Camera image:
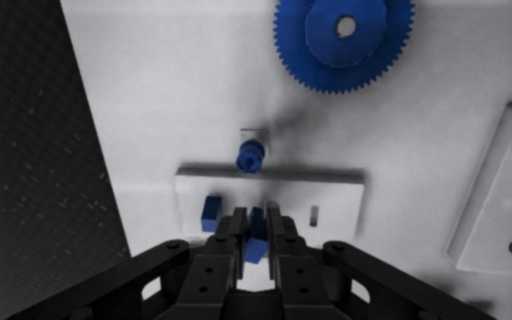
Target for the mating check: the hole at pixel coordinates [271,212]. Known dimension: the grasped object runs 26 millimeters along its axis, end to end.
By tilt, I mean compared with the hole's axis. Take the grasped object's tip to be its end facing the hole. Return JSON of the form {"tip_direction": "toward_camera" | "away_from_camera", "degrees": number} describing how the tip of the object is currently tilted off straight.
{"tip_direction": "toward_camera", "degrees": 8.2}

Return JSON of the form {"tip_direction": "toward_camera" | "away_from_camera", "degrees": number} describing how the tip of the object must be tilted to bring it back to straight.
{"tip_direction": "away_from_camera", "degrees": 8.2}

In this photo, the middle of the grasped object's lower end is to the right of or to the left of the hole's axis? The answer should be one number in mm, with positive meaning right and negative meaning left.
-10.5

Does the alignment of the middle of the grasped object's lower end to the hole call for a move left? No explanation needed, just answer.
no

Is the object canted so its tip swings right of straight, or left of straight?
Left

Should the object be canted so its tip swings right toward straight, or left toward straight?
Right

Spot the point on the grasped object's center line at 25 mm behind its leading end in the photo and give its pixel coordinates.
(254, 250)

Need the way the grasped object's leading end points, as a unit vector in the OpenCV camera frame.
[0.01, -0.58, 0.81]

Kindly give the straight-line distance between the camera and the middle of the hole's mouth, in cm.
18.4 cm

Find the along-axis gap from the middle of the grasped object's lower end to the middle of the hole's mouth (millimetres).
6.4 mm

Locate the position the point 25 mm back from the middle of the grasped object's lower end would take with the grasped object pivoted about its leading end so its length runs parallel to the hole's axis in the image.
(249, 245)

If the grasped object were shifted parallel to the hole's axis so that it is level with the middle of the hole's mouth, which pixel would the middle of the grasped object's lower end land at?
(255, 210)

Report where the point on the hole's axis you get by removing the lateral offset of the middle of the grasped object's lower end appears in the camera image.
(271, 219)
